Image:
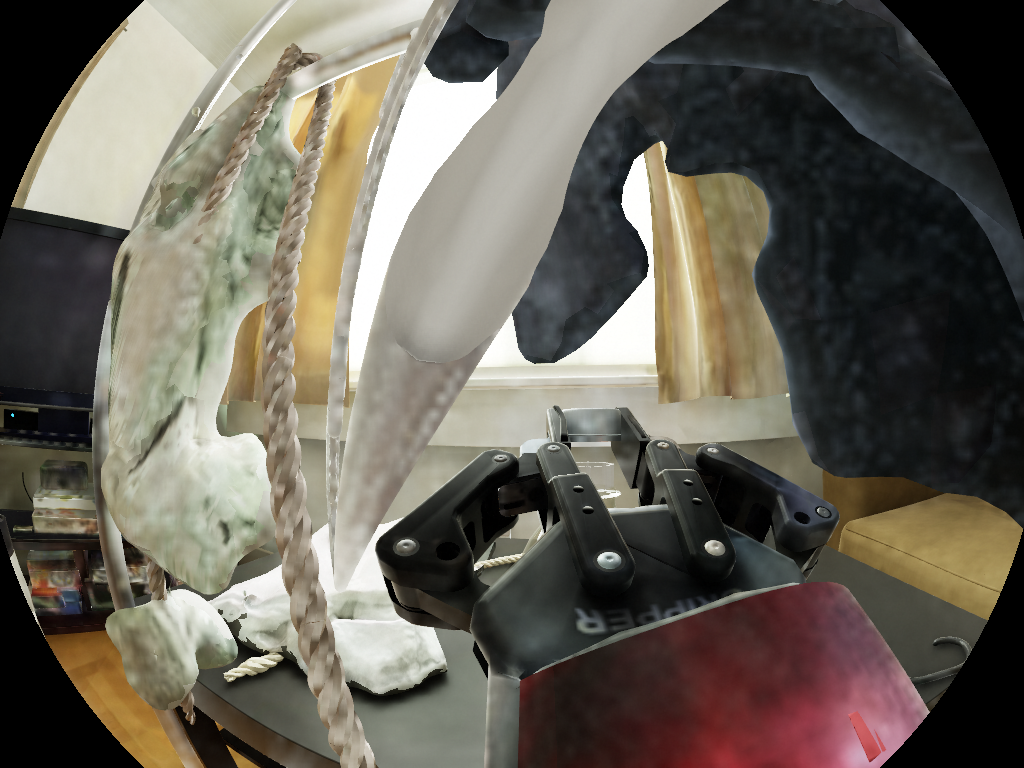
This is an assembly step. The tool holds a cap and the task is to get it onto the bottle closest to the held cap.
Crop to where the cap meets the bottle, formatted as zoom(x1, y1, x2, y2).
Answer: zoom(530, 380, 640, 490)
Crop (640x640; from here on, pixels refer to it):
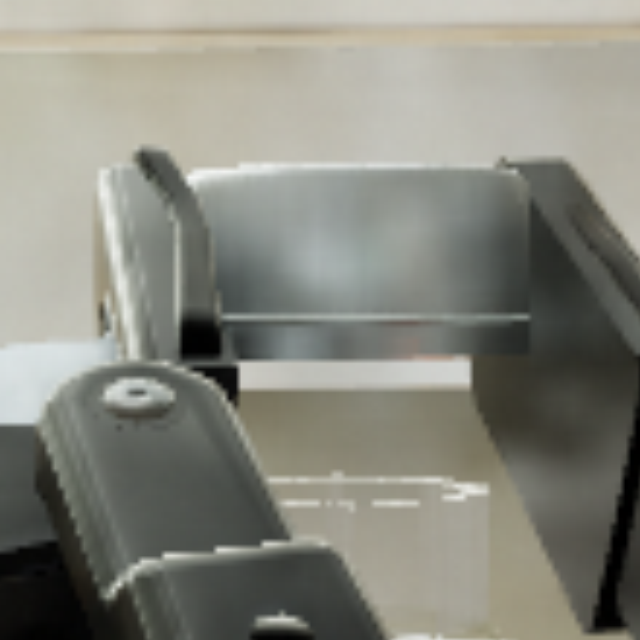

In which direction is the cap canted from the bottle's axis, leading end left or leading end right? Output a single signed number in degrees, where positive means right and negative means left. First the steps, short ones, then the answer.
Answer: Leading end at (349, 355)
10 mm back along its center line: (348, 226)
If it were straight, that would be at (349, 226)
The difference has a component of 0.8 px left
At about 12.79 px/mm, that's 0.8 / 12.79 = 0.1 mm
Its tail end leans asin(0.1 / 10) = 1° that way, so its leading end points right
Answer: 1

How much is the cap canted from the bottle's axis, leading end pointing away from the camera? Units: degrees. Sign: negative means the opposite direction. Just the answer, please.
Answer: -1

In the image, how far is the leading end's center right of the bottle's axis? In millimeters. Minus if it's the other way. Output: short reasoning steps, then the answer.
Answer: Leading end at (349, 355), bottle at (342, 490)
Gap along the axis ≈ 10.8 mm
Pushed straight on, it lands at (347, 492)
Its miss has a component of 5.0 px right
Scale that way ≈ 12.73 px/mm
Offset = 5.0 / 12.73 = 0.4 mm
Answer: 0.4

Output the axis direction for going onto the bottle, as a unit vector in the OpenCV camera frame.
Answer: [-0.01, 0.99, -0.11]

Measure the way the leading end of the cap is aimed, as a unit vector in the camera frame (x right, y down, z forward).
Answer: [0.00, 0.99, -0.13]

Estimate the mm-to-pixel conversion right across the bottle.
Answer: 12.7
